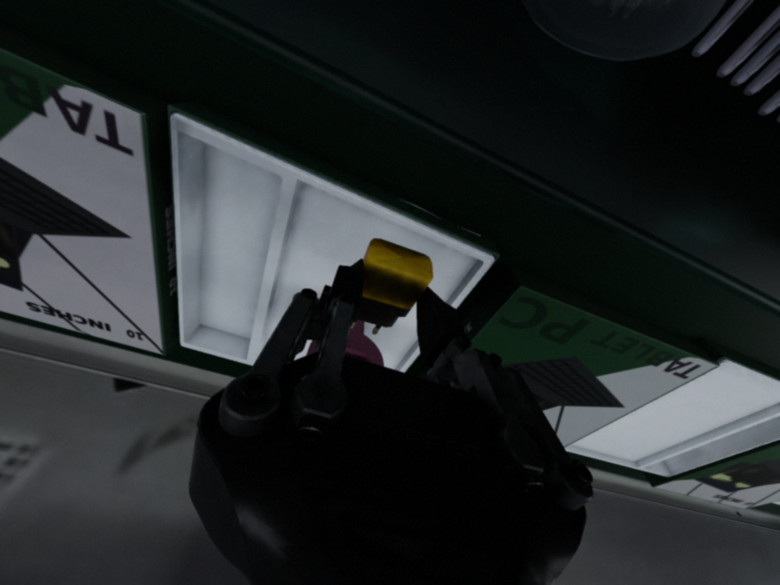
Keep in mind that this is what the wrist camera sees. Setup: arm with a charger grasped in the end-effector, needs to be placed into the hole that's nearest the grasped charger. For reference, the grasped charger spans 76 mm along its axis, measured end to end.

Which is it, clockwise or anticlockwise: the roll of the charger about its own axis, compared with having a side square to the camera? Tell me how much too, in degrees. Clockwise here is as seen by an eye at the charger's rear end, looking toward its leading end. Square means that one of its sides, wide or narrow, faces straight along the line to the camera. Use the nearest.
anticlockwise, 17°
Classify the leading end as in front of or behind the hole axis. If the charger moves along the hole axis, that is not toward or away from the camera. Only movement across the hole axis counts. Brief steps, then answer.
Leading end at (362, 330), hole at (348, 357)
Gap along the axis ≈ 30.5 mm
Pushed straight in, it lands at (349, 354)
Its miss has a component of 2.9 px away from the viewer
Scale that way ≈ 1.01 px/mm
Offset = 2.9 / 1.01 = 2.9 mm
Final answer: behind
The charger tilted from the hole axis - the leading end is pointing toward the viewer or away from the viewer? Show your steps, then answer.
Leading end at (362, 330)
50 mm back along its center line: (386, 287)
If it were straight, that would be at (388, 279)
The difference has a component of 6.8 px toward the viewer
At about 0.89 px/mm, that's 6.8 / 0.89 = 7.6 mm
Its rear end leans asin(7.6 / 50) = 9° that way, so its leading end points away from the viewer
Final answer: away
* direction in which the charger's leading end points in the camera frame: [-0.36, 0.62, 0.69]
